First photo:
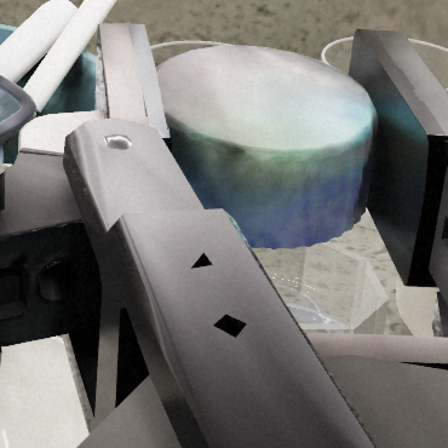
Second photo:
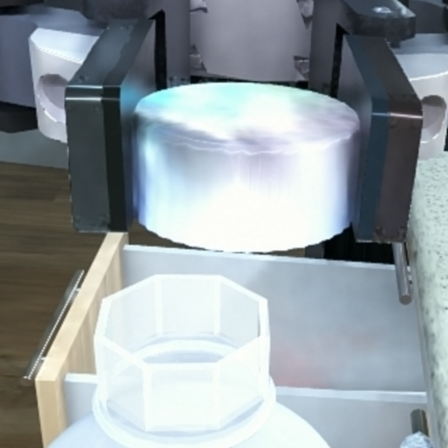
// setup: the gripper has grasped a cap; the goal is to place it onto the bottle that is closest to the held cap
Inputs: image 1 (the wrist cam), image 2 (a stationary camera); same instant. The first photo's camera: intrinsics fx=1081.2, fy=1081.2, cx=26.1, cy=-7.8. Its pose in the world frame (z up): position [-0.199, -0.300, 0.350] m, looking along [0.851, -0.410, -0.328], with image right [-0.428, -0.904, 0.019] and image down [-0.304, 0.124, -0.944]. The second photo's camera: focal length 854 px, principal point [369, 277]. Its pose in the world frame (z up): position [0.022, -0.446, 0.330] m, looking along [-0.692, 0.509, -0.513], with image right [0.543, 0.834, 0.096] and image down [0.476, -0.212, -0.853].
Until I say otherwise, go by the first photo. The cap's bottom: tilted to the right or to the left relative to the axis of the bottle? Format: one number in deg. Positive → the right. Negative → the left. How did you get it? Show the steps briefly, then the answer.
Bottom at [250, 182]
10 mm back along its center line: [257, 124]
If it were straight, that would be at [256, 121]
The difference has a component of 1.8 px to the right
At about 6.99 px/mm, that's 1.8 / 6.99 = 0.3 mm
Its upper end leans asin(0.3 / 10) = 2° that way, so its bottom points to the left
Answer: -2
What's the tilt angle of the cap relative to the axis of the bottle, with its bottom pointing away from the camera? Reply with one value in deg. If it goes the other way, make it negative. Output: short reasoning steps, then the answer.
If it were straight, the cap would be seen about 62° from end-on
It's seen about 58° from end-on
Its upper end leans 62 - 58 = 4° nearer to the camera, so its bottom points further from the camera
Answer: 4
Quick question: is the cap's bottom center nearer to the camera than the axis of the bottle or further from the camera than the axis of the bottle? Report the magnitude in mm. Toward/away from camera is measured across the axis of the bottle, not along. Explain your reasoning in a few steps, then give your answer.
The first photo: bottom at [250, 182], bottle at [294, 277]
The second photo: bottom at [245, 206], bottle at [184, 318]
Let g be the gap along the axis, d the offset away from the first photo's camera, and s the offset to the right in the first photo
s ≈ -8.1 mm
In the first photo it looks 12.6 mm out along the axis: 0.84 g + 0.54 d + 0.01 s = 12.6
In the second photo it looks 16.9 mm out along the axis: 0.83 g - 0.53 d + 0.18 s = 16.9
Solving: g = 18.6 mm, d = -5.5 mm
Answer: nearer, 5.5 mm
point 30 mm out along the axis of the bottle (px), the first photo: [314, 104]
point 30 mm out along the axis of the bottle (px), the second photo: [181, 142]
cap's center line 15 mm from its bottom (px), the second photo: [247, 110]
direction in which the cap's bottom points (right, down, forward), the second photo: [-0.08, 0.89, 0.45]
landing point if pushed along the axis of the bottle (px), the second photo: [243, 307]
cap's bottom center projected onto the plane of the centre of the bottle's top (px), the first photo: [239, 288]
